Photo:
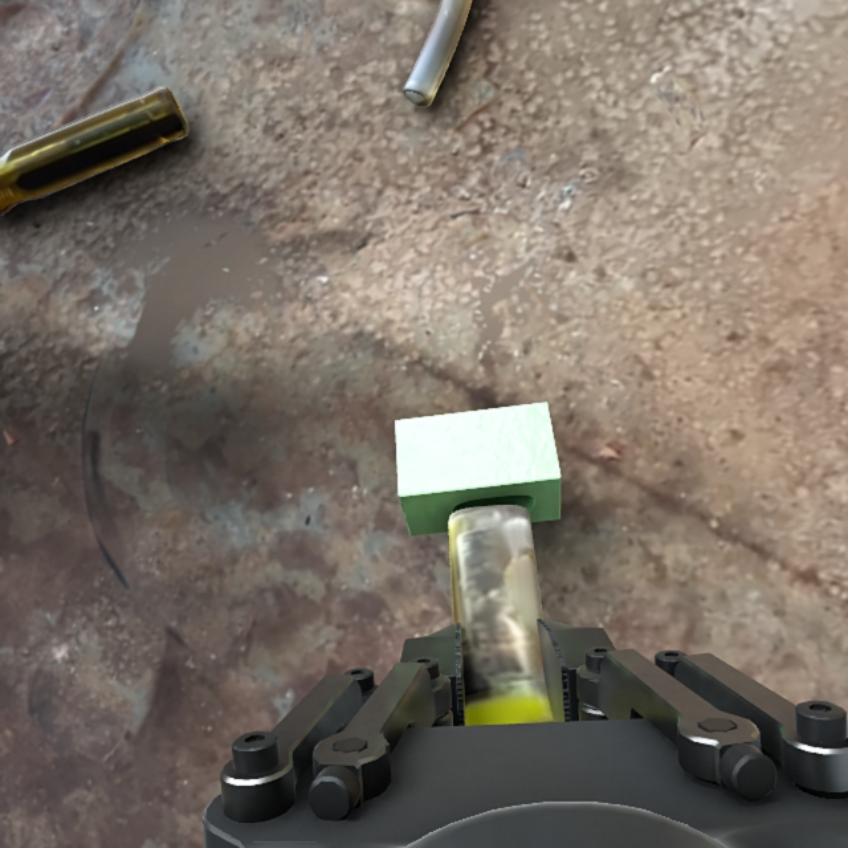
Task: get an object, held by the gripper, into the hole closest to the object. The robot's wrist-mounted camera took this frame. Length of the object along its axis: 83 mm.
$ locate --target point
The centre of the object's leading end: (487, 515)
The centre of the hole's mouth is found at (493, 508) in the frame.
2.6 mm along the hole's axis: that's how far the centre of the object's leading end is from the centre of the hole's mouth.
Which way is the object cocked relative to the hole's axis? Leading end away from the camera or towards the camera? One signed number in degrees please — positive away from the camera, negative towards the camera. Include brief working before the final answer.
If it were straight, the object would be seen about 59° from end-on
It's seen about 53° from end-on
Its tail end leans 59 - 53 = 6° towards the camera, so its leading end points away from the camera
So: 6

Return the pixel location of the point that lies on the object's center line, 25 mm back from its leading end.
(495, 586)

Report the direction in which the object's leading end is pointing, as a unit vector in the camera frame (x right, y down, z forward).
[-0.03, -0.72, 0.69]

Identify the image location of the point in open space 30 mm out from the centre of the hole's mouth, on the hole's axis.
(504, 599)

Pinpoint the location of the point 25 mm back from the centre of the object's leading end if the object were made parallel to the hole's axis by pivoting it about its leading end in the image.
(496, 591)

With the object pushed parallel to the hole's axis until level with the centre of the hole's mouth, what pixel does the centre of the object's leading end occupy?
(486, 508)

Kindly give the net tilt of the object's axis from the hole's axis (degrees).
7
